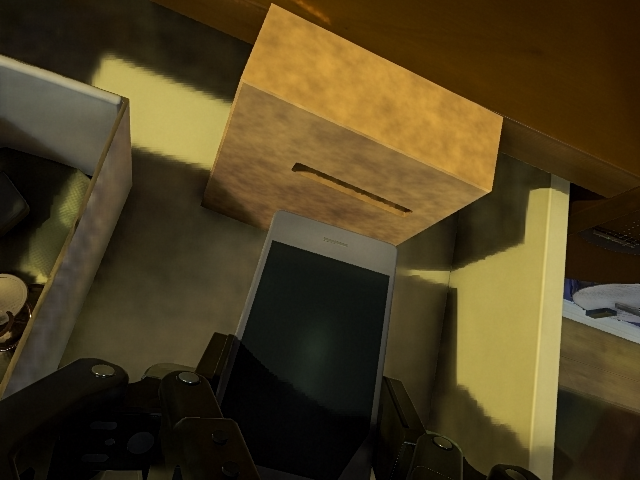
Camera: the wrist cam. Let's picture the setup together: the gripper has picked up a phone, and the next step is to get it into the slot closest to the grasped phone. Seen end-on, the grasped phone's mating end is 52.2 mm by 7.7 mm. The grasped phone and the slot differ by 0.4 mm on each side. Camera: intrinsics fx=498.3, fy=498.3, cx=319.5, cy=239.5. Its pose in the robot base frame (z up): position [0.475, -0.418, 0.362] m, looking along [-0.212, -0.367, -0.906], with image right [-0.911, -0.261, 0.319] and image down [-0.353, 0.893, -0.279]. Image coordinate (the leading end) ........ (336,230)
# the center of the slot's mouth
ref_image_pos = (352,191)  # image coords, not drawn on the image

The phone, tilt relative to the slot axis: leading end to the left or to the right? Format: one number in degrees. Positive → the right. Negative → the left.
-3
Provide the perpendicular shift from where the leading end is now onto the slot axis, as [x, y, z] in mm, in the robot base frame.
[-0.8, 0.0, 4.6]
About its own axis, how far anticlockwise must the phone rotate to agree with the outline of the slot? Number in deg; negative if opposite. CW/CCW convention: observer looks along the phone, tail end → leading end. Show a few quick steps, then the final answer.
Across its leading end, its midline runs from (277,211) to (394,249)
Matched to the slot, that would run from (279,207) to (391,253)
So it's rolled about 8° anticlockwise
Answer: -8
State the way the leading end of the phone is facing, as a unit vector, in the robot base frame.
[-0.02, -0.97, -0.25]
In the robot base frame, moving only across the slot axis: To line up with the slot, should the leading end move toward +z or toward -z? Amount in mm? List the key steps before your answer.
Move to the right ≈ 2.0 mm, along [-0.97, 0.00, 0.26]
Move away from the viewer ≈ -4.3 mm, along [-0.26, 0.00, -0.97]
z: 2.0 × 0.26 + -4.3 × -0.97 = 4.7 mm
Answer: +z, 4.7 mm
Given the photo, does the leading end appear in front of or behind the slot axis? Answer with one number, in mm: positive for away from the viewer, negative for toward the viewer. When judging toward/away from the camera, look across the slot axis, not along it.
4.3
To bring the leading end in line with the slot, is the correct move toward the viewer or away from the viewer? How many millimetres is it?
Toward, 4.3 mm
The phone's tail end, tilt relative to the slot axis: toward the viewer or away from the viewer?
Toward
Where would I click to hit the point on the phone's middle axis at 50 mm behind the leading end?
(312,342)
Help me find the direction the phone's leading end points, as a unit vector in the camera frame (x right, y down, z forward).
[0.19, -0.79, 0.59]
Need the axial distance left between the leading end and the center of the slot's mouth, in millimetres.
17.2 mm
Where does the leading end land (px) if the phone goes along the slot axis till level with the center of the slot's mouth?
(347,194)
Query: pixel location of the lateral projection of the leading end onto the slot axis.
(342,228)
